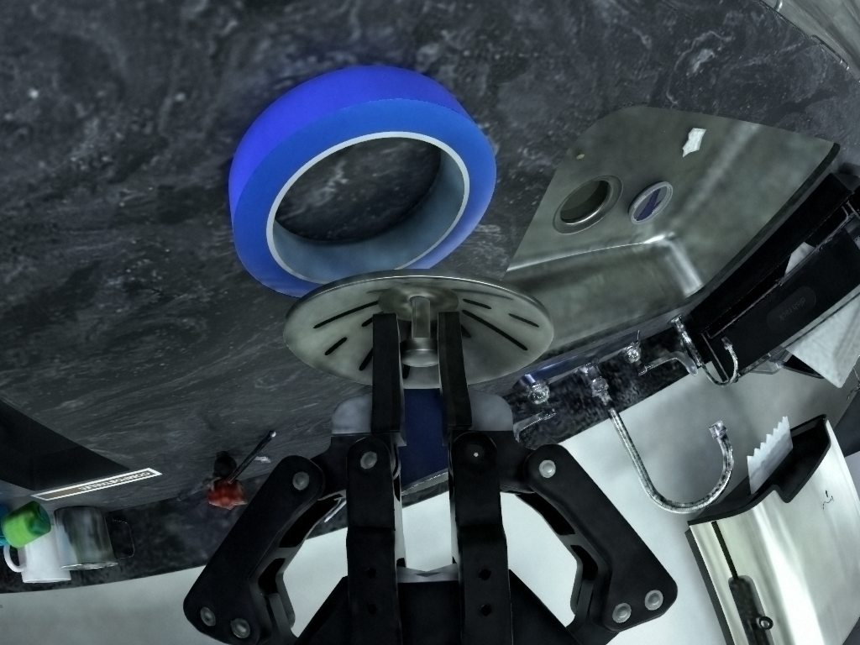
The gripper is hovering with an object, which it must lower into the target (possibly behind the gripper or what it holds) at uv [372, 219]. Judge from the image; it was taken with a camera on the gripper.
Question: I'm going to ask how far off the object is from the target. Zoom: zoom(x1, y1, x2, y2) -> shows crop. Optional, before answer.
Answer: zoom(170, 30, 570, 430)
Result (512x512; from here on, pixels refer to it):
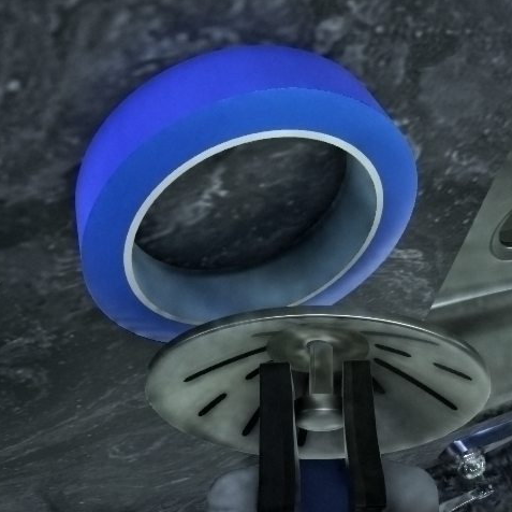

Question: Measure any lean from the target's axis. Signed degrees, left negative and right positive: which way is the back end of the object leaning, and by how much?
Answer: -21°

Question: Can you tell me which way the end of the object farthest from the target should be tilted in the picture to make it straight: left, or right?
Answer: Right
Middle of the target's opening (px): (259, 242)
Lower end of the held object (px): (317, 344)
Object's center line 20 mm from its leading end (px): (317, 415)
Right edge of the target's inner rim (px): (377, 193)
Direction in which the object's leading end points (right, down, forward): [-0.02, -0.90, 0.44]
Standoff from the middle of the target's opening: 39 mm
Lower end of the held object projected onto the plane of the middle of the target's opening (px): (270, 239)
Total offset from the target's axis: 4 mm
